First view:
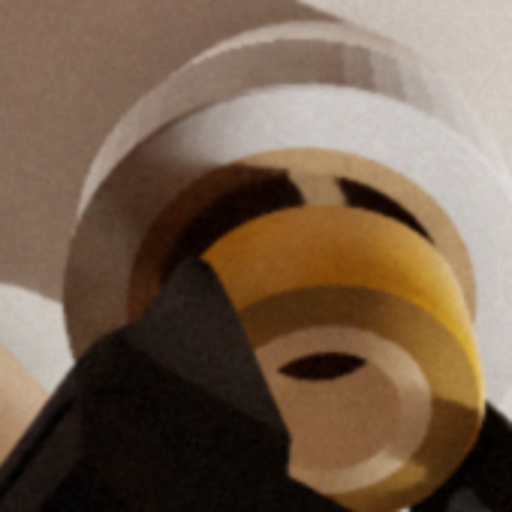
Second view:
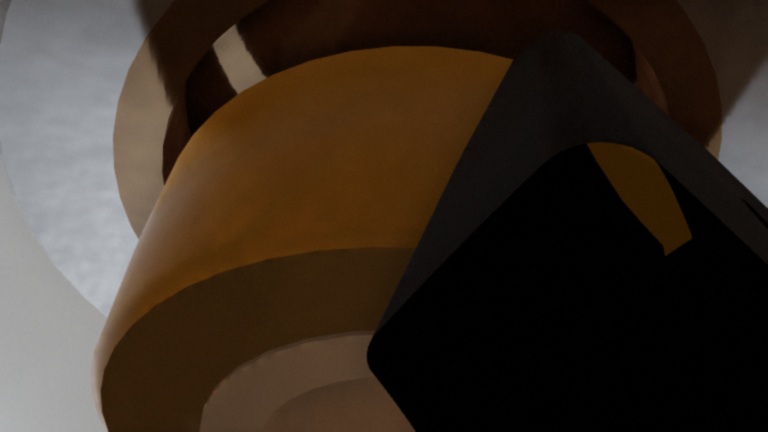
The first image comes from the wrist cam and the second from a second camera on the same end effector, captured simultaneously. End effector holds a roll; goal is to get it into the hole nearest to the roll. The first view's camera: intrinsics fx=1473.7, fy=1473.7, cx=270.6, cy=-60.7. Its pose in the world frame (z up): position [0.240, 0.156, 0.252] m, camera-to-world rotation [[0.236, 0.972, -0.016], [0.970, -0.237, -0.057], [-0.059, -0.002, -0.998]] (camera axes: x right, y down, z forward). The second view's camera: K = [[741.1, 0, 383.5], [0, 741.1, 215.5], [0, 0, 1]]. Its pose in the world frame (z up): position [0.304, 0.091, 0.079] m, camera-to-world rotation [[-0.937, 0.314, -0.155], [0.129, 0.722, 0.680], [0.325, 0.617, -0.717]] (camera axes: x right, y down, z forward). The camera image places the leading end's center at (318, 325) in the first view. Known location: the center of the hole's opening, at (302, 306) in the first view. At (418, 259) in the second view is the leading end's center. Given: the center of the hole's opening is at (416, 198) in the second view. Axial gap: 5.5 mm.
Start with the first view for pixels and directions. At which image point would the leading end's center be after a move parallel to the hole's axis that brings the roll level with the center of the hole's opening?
(316, 305)
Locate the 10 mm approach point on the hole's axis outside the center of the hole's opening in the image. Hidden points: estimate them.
(304, 344)
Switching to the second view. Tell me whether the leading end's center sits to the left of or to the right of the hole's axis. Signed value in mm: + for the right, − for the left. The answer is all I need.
-0.3
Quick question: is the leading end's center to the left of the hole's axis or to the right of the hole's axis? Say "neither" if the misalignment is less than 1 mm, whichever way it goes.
neither
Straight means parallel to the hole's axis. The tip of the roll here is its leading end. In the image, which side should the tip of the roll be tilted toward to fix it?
Left
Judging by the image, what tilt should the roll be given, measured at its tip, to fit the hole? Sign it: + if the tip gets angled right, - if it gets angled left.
-6°
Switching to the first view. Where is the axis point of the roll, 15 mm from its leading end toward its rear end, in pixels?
(325, 395)
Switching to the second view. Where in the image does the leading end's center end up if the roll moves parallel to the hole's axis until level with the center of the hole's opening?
(415, 216)
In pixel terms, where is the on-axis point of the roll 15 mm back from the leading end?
(409, 414)
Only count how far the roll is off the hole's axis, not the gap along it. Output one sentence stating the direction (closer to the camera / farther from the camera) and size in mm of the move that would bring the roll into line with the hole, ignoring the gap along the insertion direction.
Move it 2.1 mm closer to the camera.
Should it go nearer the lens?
Yes
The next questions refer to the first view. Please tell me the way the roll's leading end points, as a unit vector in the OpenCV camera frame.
[-0.04, -0.39, 0.92]
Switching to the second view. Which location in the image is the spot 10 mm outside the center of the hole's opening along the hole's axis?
(423, 282)
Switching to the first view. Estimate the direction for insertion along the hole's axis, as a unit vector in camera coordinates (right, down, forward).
[-0.01, -0.30, 0.95]
